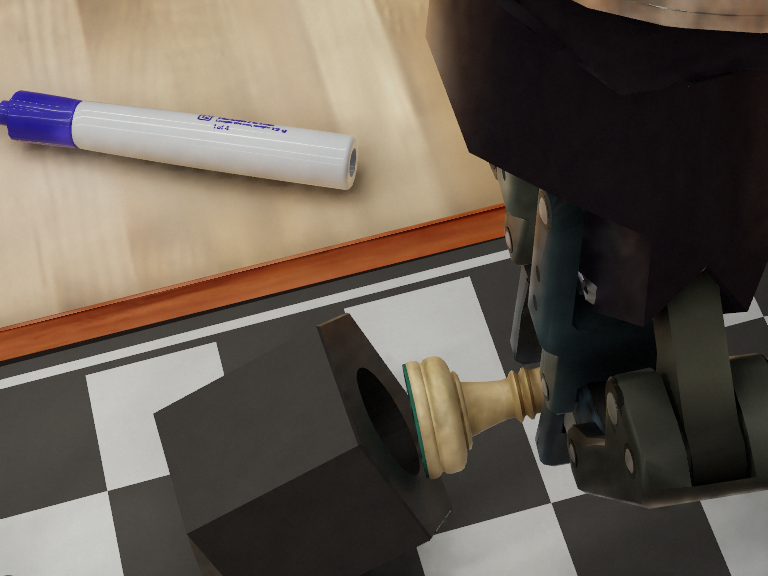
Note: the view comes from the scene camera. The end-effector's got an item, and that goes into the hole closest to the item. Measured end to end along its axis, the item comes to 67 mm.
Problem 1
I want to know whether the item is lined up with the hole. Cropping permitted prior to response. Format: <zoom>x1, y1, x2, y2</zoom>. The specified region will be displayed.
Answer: <zoom>290, 256, 610, 576</zoom>
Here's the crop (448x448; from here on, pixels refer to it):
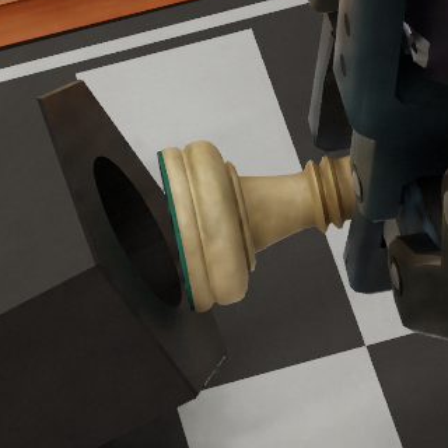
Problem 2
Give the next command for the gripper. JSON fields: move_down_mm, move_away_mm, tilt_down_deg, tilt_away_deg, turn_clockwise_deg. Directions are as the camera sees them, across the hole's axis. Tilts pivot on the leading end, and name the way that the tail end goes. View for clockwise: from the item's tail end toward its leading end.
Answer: {"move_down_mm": -3.0, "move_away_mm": 2.8, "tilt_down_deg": -14, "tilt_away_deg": -13, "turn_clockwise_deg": 0}
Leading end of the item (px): (172, 232)
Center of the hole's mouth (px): (138, 230)
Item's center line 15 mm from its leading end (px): (260, 212)
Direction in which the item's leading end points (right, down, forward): [-0.97, 0.23, 0.00]
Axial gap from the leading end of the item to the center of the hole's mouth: 0.57 cm
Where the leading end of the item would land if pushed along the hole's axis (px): (142, 248)
